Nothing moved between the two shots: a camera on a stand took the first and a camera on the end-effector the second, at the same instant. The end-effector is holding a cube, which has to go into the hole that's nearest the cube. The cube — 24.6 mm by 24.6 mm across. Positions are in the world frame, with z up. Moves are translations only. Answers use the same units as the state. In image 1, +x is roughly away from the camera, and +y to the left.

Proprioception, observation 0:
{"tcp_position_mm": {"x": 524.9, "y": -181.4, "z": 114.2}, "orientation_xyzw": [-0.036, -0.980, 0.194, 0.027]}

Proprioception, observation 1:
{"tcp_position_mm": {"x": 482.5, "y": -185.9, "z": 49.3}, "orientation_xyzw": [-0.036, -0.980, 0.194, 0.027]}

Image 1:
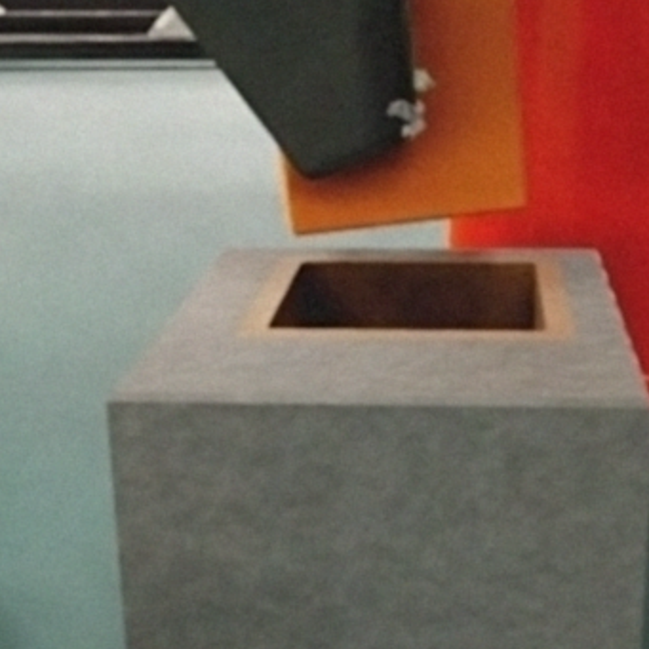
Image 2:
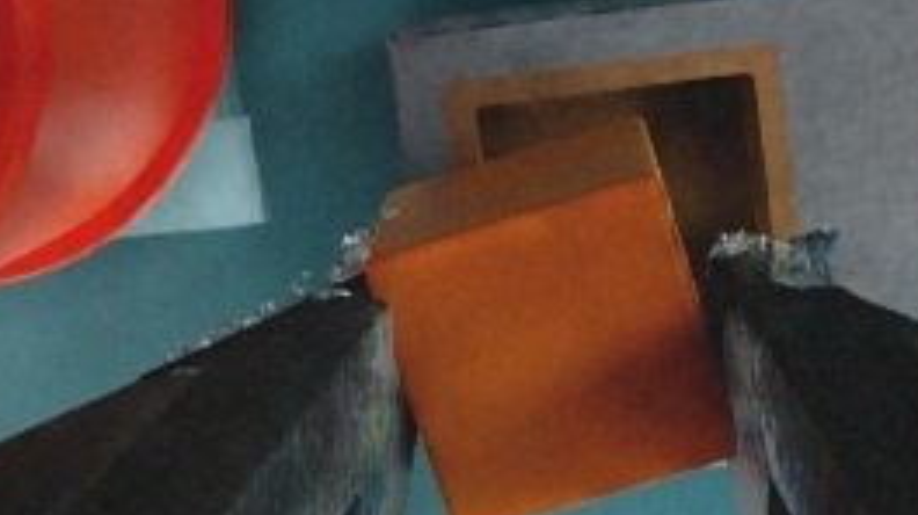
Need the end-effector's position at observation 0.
{"x": 524.9, "y": -181.4, "z": 114.2}
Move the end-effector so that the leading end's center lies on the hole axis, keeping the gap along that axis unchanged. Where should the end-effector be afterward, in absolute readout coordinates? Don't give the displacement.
{"x": 474.6, "y": -187.9, "z": 49.3}
